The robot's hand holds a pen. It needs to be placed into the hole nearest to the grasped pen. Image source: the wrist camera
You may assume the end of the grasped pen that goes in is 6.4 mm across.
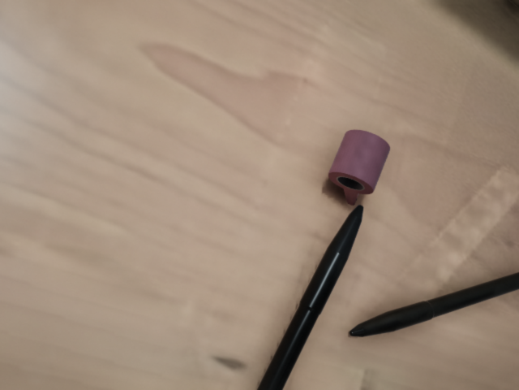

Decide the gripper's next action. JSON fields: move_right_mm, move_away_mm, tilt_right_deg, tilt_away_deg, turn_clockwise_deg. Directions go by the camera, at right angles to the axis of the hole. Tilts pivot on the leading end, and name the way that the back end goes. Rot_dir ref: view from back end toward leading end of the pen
{"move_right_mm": -6.5, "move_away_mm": -4.7, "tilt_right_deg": 4, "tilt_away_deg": -1, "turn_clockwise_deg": 0}
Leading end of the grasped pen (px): [361, 205]
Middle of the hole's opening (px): [350, 183]
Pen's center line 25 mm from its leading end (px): [330, 267]
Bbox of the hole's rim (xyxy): [337, 177, 363, 189]
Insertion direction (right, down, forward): [0.40, -0.89, 0.22]
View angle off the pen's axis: 75°
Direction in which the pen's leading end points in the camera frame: [0.47, -0.86, 0.19]
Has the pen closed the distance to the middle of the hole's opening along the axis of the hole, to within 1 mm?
No
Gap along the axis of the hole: 0.48 cm
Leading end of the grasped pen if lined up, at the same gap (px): [345, 195]
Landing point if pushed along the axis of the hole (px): [365, 193]
